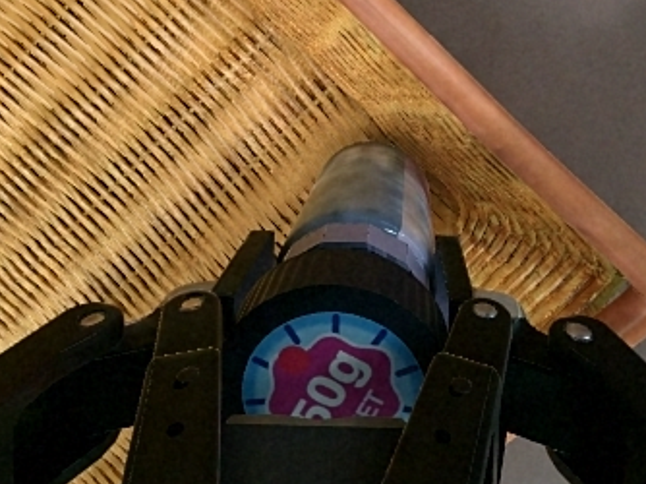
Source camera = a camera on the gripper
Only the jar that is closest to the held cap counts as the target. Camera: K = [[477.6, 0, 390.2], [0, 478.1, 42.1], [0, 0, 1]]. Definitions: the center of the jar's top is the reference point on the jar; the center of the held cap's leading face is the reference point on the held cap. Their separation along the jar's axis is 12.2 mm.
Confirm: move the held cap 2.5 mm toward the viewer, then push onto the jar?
No. That move goes the wrong way. Shift the held cap 2.5 mm away from the viewer. Then guide it straight on.
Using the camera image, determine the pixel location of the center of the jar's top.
(347, 320)
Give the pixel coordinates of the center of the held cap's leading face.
(341, 347)
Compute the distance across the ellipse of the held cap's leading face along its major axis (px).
216 px
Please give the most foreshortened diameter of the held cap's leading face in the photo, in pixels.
193 px
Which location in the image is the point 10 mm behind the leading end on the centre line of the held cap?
(335, 382)
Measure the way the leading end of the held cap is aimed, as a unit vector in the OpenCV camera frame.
[0.02, -0.14, 0.99]
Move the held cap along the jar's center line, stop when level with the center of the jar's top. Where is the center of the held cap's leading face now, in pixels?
(348, 312)
